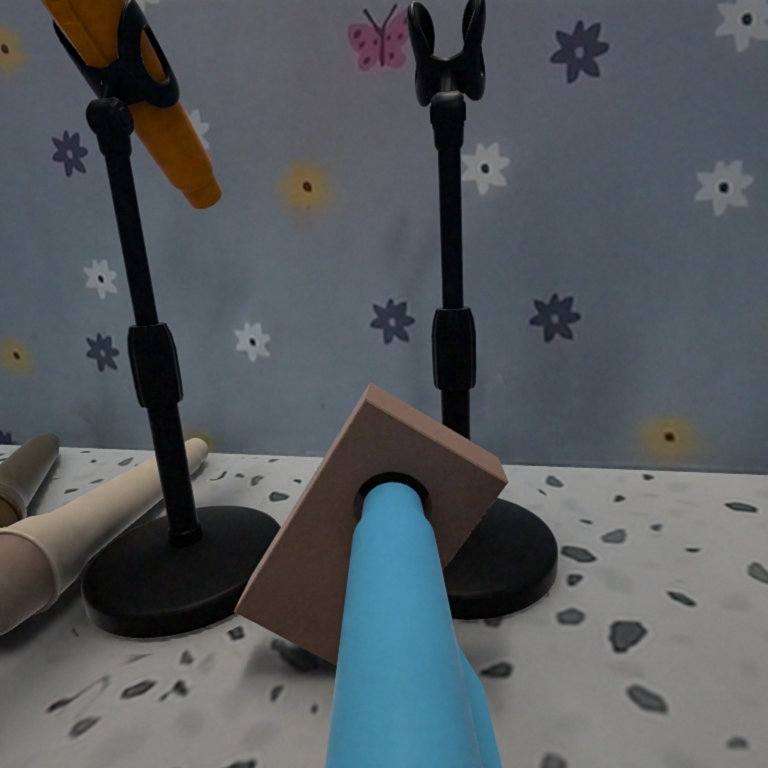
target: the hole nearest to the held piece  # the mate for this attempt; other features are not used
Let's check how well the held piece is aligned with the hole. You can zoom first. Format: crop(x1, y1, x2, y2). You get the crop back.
crop(230, 420, 540, 730)
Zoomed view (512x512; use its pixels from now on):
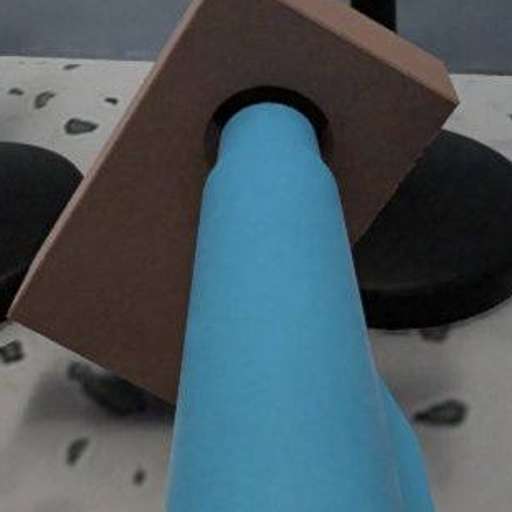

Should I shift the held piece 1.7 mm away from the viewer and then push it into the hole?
No. Tilt the held piece's tail end 4° to the left and 5° toward the viewer, pivoting on its leading end. Then make that move, and push it straight in.

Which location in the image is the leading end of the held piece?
(268,141)

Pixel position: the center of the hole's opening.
(268,145)

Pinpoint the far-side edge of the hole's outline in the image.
(265,203)

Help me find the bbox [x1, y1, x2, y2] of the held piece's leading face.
[220, 99, 316, 181]

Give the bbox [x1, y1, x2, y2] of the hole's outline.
[203, 85, 334, 203]

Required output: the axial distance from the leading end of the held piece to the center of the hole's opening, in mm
1.2

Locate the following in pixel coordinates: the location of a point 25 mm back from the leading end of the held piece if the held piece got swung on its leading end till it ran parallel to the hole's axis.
(264,200)
